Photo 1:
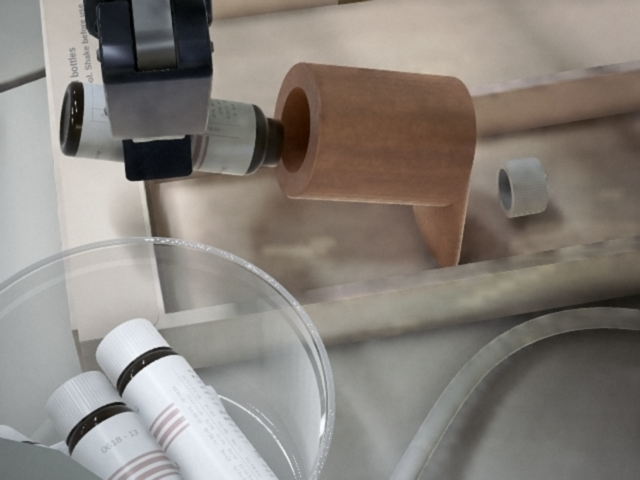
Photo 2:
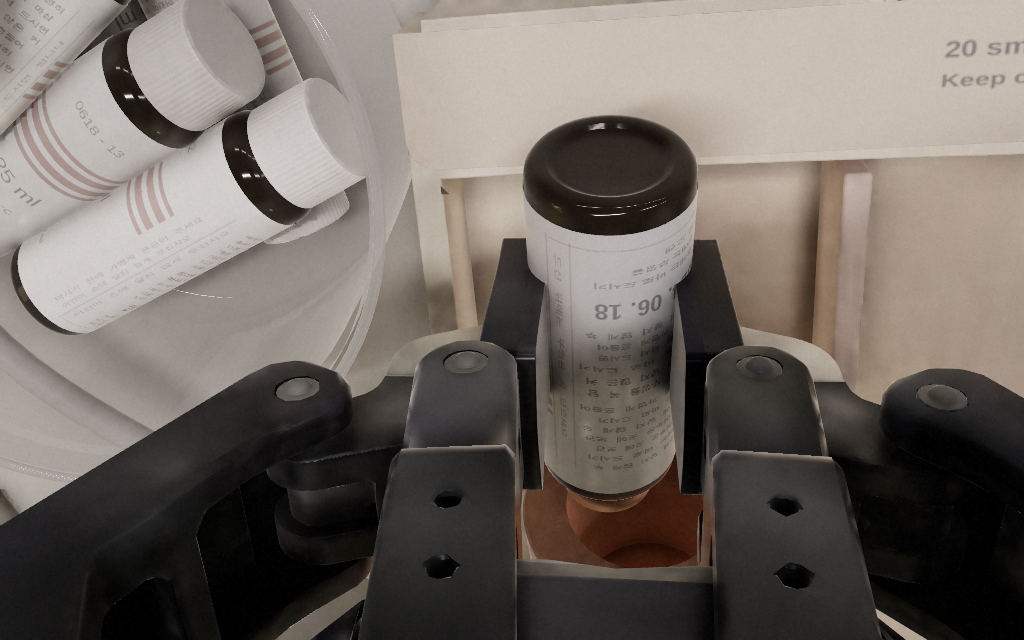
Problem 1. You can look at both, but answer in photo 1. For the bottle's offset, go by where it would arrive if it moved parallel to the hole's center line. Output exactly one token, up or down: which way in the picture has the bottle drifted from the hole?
down
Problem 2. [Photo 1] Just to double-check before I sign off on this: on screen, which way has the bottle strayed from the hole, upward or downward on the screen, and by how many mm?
Downward, 5 mm
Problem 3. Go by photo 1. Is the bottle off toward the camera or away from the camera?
toward the camera
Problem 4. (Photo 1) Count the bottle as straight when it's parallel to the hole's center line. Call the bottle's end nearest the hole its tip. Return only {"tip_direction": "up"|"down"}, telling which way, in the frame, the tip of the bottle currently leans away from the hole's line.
{"tip_direction": "down"}
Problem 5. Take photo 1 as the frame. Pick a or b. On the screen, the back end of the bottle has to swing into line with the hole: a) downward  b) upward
a
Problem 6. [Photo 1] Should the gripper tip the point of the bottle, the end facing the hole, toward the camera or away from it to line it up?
Away from it
